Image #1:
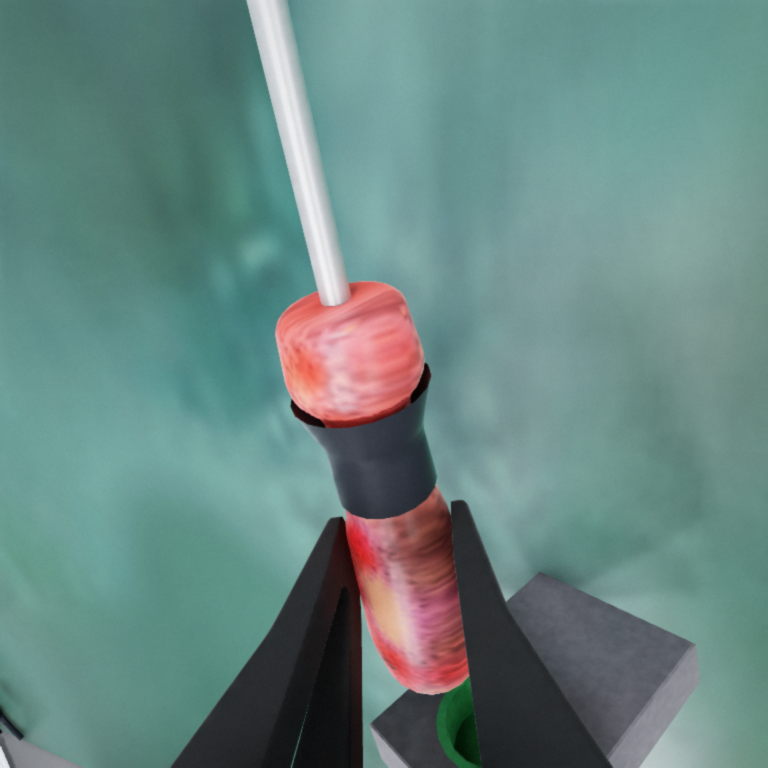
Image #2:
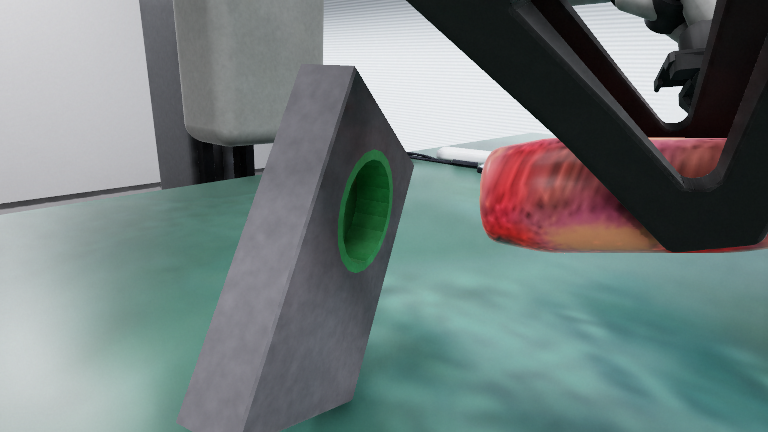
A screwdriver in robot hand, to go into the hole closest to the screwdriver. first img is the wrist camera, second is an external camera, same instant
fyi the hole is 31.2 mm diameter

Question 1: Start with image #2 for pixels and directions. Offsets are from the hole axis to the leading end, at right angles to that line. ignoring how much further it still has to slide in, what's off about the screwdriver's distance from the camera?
it's too far

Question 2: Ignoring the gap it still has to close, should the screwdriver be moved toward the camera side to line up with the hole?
Yes

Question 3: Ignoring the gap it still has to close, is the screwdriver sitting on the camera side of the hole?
No

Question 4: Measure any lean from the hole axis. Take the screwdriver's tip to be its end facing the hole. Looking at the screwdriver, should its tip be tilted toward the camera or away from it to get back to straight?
toward

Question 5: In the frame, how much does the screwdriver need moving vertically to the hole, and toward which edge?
11 mm, toward the bottom edge

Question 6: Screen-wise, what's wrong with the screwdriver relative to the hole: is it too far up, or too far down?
It's too far up on the screen.

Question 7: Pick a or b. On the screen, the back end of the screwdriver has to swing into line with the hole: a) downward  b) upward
a
